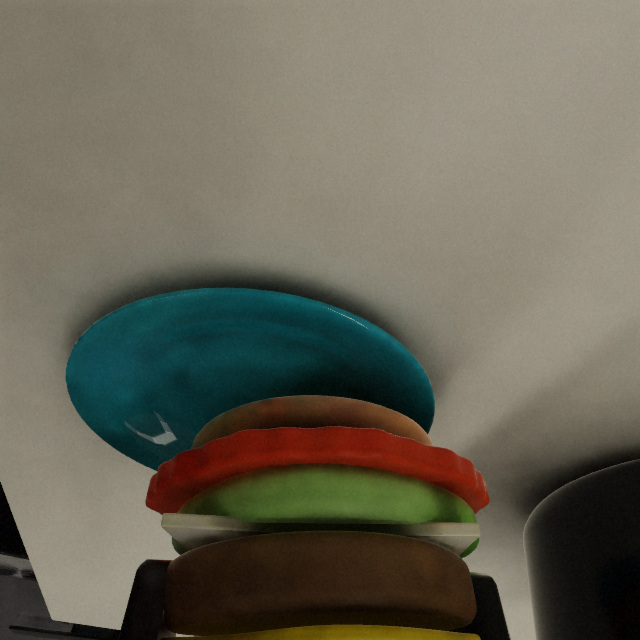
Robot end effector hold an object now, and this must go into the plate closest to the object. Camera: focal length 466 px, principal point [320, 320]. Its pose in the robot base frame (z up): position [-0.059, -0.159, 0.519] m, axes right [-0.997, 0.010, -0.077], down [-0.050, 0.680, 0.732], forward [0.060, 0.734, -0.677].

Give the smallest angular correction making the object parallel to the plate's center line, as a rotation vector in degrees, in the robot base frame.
[6, 5, 0]

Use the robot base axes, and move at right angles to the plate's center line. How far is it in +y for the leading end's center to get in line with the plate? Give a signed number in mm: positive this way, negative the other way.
2

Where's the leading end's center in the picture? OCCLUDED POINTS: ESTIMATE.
[312, 444]

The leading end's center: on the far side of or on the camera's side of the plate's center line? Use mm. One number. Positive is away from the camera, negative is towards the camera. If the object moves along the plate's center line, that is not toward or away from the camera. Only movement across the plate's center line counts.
-4

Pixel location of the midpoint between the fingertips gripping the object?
[314, 554]

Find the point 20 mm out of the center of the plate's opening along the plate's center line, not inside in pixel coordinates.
[243, 487]

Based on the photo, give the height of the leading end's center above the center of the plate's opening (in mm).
8

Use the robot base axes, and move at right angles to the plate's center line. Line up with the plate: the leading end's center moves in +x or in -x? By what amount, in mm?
16 mm +x

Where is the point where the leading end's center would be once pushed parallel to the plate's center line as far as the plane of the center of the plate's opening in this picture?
[315, 417]

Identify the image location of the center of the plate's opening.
[257, 417]

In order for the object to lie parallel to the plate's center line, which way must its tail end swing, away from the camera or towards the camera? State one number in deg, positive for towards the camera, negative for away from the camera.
6

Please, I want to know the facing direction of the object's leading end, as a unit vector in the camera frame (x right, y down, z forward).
[-0.01, -0.80, 0.59]

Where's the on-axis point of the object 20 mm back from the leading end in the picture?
[312, 525]

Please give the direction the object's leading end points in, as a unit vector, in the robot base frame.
[0.08, -0.11, -0.99]

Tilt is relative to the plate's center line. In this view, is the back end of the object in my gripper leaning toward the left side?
No

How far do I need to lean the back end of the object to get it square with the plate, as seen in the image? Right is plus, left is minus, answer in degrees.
-5°
